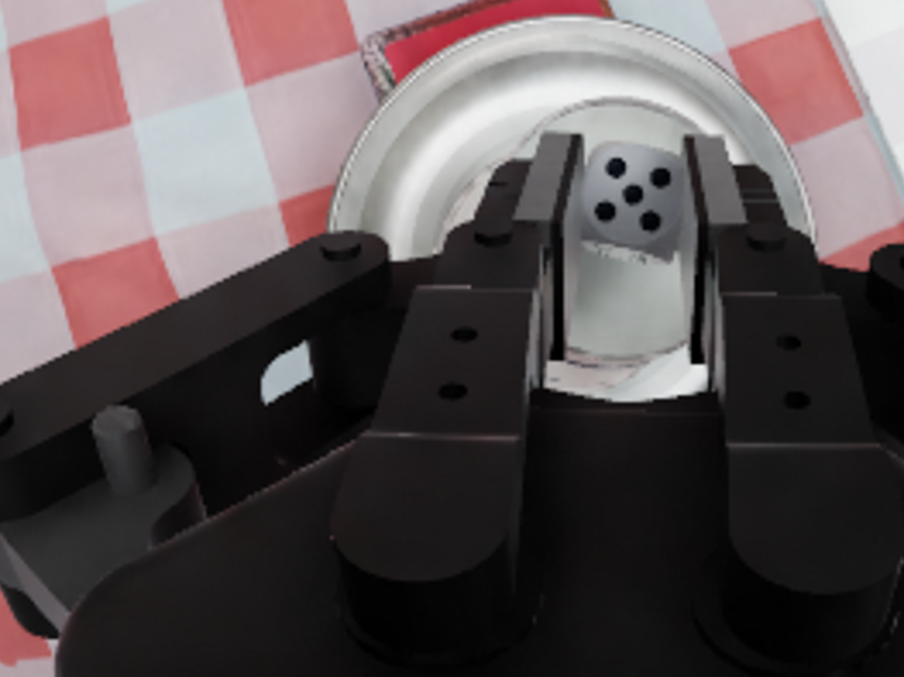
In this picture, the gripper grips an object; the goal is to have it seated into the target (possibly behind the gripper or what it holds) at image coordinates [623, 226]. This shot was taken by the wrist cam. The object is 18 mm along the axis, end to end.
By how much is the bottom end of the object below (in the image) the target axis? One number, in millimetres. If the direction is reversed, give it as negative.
-0.4
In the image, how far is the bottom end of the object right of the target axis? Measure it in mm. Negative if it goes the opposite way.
-0.8
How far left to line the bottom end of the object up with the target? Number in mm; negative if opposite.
-0.8
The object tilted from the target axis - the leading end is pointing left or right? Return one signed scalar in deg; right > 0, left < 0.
12
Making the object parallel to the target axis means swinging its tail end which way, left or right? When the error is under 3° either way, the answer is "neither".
right
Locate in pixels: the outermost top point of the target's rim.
(622, 100)
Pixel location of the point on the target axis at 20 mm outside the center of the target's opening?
(646, 209)
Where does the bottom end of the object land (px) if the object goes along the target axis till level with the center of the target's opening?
(619, 224)
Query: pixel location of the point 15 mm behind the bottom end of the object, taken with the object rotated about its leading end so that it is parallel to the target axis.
(652, 199)
